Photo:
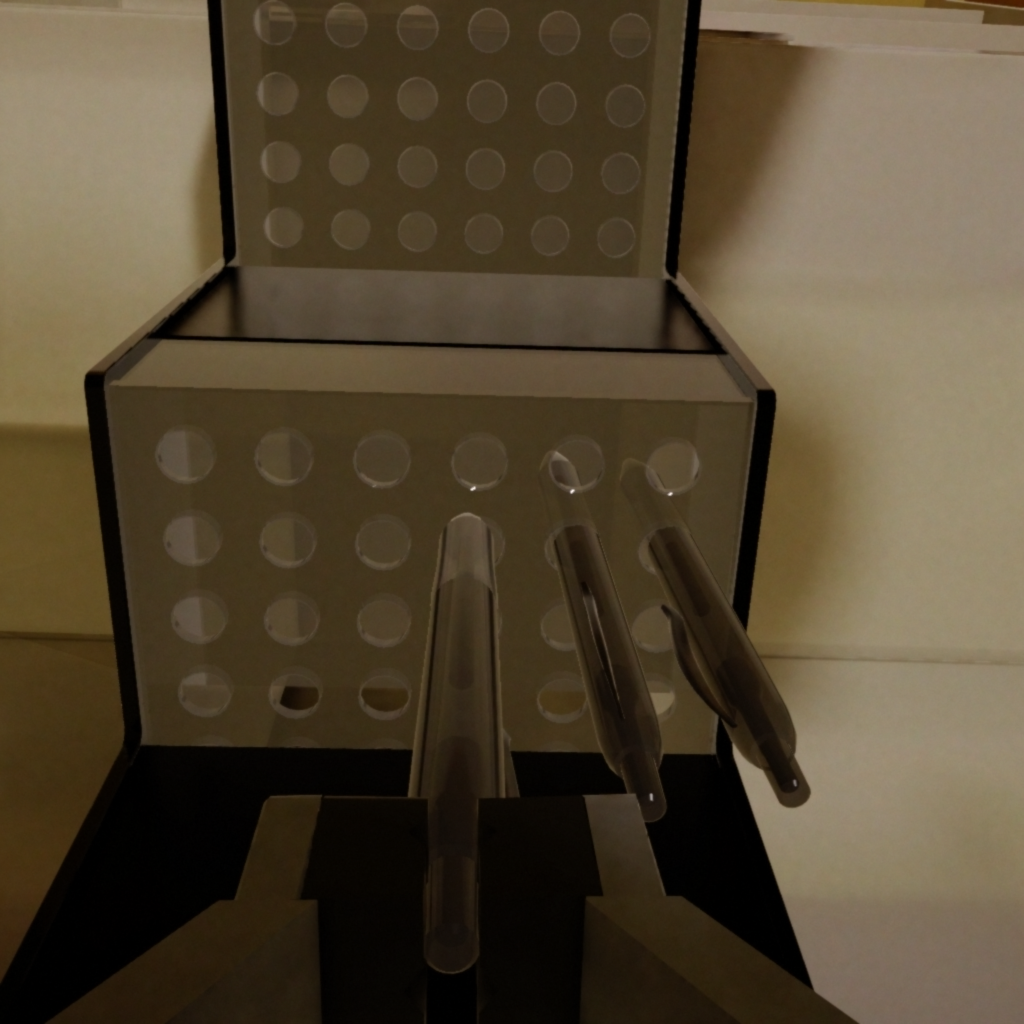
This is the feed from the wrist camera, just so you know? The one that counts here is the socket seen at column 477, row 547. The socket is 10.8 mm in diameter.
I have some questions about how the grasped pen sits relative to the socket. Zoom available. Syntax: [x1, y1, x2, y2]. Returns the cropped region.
[310, 410, 560, 660]
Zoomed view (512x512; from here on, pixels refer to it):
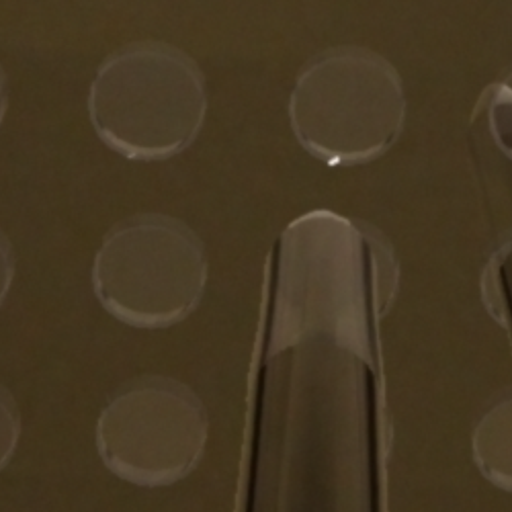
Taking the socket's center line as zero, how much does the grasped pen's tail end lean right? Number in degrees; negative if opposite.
0
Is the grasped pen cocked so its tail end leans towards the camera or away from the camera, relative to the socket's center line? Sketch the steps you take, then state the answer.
Leading end at [322, 225]
50 mm back along its center line: [316, 385]
If it were straight, that would be at [310, 477]
The difference has a component of 88.6 px towards the camera
At about 10.79 px/mm, that's 88.6 / 10.79 = 8.2 mm
Its tail end leans asin(8.2 / 50) = 9° that way, so its leading end points away from the camera
=> Towards
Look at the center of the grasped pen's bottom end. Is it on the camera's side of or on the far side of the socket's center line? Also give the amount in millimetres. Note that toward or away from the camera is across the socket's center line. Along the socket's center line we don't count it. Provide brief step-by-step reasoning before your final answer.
Leading end at [322, 225], socket at [343, 281]
Gap along the axis ≈ 6.2 mm
Pushed straight in, it lands at [323, 201]
Its miss has a component of 79.0 px towards the camera
Scale that way ≈ 8.67 px/mm
Offset = 79.0 / 8.67 = 9.1 mm
=> Camera's side, 9.1 mm
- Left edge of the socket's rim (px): [291, 279]
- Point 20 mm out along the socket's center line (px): [340, 370]
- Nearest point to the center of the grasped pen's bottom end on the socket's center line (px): [342, 307]
